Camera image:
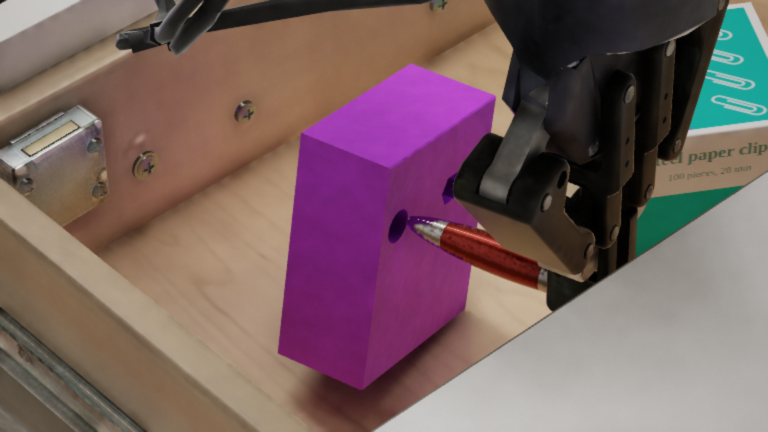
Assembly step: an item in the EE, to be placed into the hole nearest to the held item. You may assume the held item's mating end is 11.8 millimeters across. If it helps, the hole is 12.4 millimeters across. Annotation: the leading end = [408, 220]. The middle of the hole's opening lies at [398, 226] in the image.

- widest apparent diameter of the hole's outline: 37 px
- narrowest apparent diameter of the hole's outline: 15 px
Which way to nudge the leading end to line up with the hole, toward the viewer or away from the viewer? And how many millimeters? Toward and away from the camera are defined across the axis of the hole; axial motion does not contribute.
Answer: 3 mm away
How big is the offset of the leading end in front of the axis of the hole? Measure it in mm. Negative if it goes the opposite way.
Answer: 3
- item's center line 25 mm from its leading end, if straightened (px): [472, 246]
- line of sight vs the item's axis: 65°
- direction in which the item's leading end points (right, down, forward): [-0.84, -0.33, 0.43]
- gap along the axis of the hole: 5 mm
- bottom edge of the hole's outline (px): [391, 243]
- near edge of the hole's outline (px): [391, 223]
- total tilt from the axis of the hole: 1°
